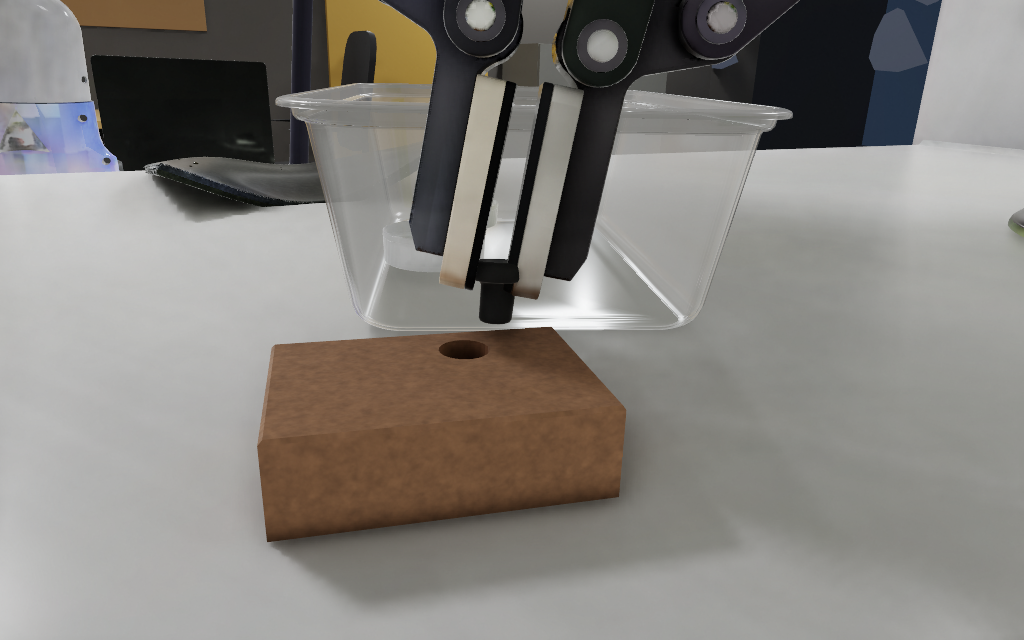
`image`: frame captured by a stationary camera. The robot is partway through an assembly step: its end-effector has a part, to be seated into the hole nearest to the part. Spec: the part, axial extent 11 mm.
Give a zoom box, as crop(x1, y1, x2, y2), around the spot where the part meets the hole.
crop(440, 240, 620, 420)
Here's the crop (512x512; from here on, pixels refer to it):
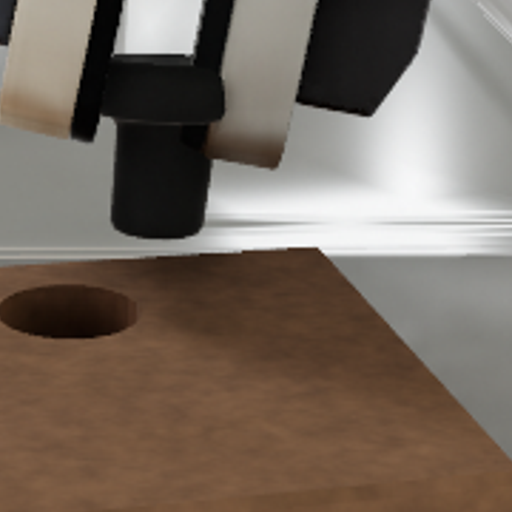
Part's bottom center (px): [156, 234]
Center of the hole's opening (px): [69, 311]
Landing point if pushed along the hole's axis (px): [155, 273]
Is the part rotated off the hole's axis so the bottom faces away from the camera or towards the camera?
Towards
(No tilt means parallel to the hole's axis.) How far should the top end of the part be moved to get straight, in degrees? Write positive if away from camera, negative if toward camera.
-8°
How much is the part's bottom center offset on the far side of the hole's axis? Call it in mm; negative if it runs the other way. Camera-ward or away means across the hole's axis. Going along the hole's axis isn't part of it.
6.7
